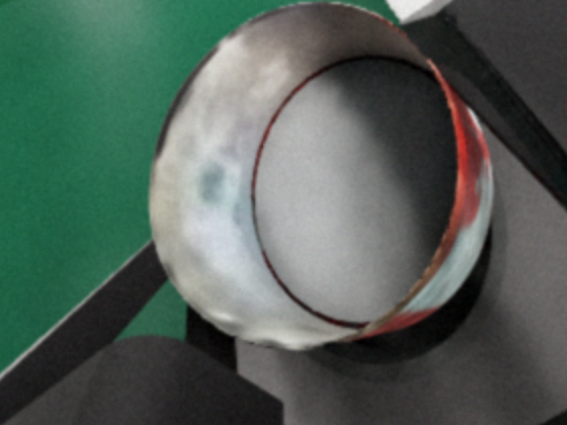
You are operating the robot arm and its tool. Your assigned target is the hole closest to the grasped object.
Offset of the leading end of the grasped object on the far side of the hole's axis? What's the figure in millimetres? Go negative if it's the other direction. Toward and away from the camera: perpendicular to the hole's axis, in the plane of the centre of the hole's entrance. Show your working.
Leading end at (354, 173), hole at (360, 210)
Gap along the axis ≈ 16.2 mm
Pushed straight in, it lands at (371, 180)
Its miss has a component of 3.8 px closer to the camera
Scale that way ≈ 2.7 px/mm
Offset = 3.8 / 2.7 = 1.4 mm
Answer: -1.4
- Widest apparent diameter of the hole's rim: 269 px
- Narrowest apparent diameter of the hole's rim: 232 px
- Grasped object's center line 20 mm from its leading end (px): (321, 160)
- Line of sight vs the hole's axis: 22°
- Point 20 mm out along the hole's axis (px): (336, 205)
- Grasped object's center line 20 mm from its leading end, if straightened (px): (327, 161)
